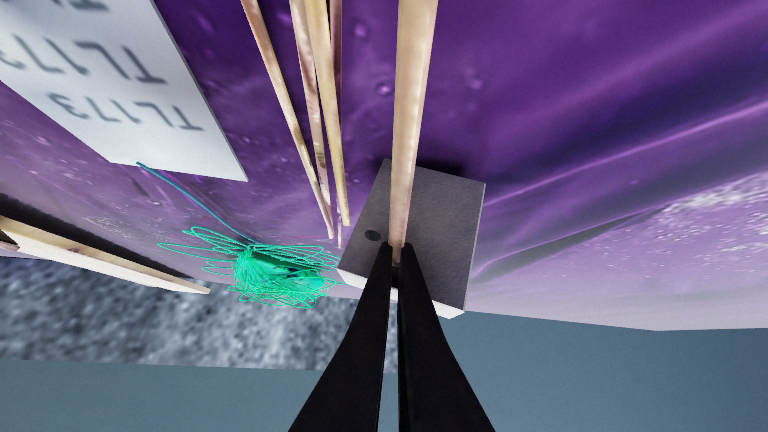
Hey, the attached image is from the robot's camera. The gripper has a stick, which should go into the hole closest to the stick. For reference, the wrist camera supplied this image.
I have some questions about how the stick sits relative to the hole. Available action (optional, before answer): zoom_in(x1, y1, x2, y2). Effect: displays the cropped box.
zoom_in(340, 220, 450, 330)
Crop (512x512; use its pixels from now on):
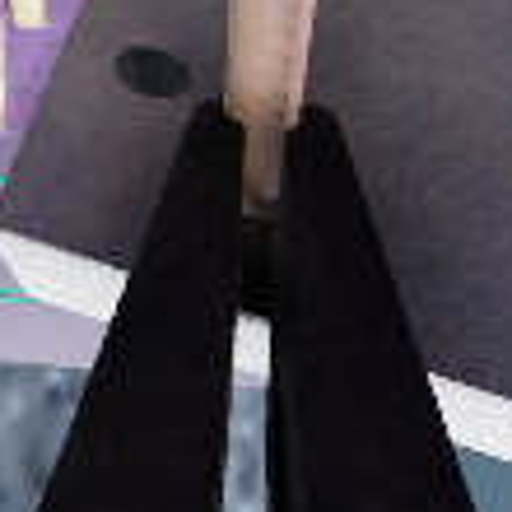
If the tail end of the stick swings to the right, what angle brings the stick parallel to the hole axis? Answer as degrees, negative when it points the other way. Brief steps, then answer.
Leading end at [254, 199]
20 mm back along its center line: [264, 82]
If it were straight, that would be at [261, 101]
The difference has a component of 4.3 px to the right
At about 16.23 px/mm, that's 4.3 / 16.23 = 0.3 mm
Its tail end leans asin(0.3 / 20) = 1° that way, so its leading end points to the left
Final answer: -1
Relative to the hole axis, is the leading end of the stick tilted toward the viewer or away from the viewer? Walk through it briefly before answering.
If it were straight, the stick would be seen about 17° from end-on
It's seen about 21° from end-on
Its tail end leans 21 - 17 = 4° away from the viewer, so its leading end points toward the viewer
Final answer: toward
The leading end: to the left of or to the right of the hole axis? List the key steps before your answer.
Leading end at [254, 199], hole at [152, 72]
Gap along the axis ≈ 1.0 mm
Pushed straight in, it lands at [253, 202]
Its miss has a component of 94.8 px to the right
Scale that way ≈ 12.5 px/mm
Offset = 94.8 / 12.5 = 7.6 mm
Final answer: right
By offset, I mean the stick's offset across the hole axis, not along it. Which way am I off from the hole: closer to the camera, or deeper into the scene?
Closer to the camera.
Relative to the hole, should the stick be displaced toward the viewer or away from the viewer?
Away from the viewer
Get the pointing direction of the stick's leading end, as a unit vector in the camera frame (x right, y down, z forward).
[0.01, 0.52, 0.85]
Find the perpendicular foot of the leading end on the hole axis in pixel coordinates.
[151, 67]
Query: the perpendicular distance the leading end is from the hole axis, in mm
13.7
